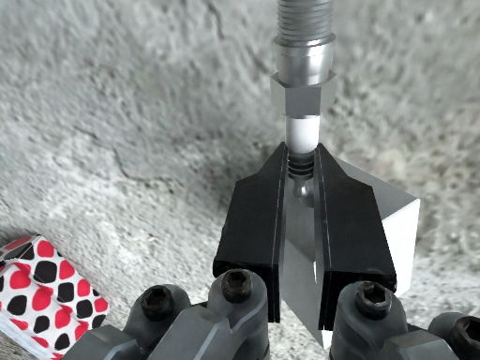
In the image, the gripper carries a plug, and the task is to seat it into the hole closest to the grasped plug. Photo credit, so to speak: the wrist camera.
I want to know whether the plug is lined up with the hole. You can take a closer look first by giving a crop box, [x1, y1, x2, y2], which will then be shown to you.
[210, 50, 430, 270]
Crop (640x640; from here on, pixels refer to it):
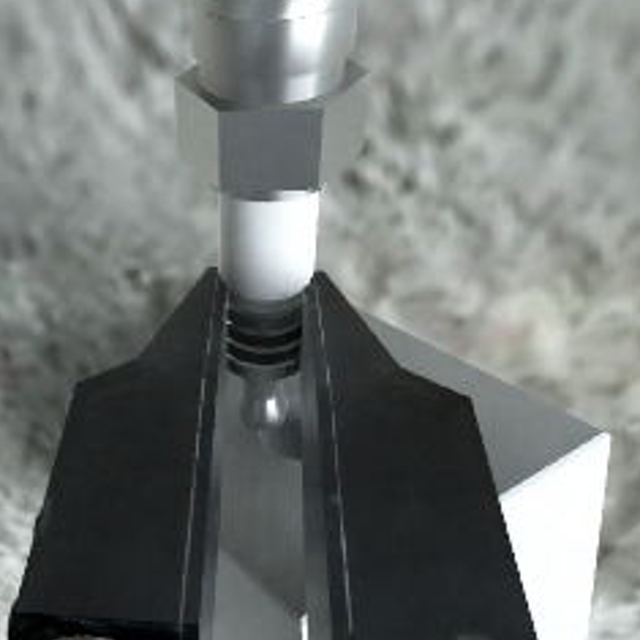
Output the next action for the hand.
Swing the plug's rear end 7° to the left and 5° away from the viewer, pivoting on its leading end. Move the plug 6.7 mm to the right and 3.0 mm away from the viewer. Then slide it straight in.
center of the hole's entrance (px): (316, 423)
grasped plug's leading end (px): (262, 415)
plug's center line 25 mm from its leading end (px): (266, 244)
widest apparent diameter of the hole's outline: 120 px
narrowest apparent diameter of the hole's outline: 71 px
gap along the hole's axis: 4.4 mm
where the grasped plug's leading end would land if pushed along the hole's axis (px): (265, 443)
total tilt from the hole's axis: 9°
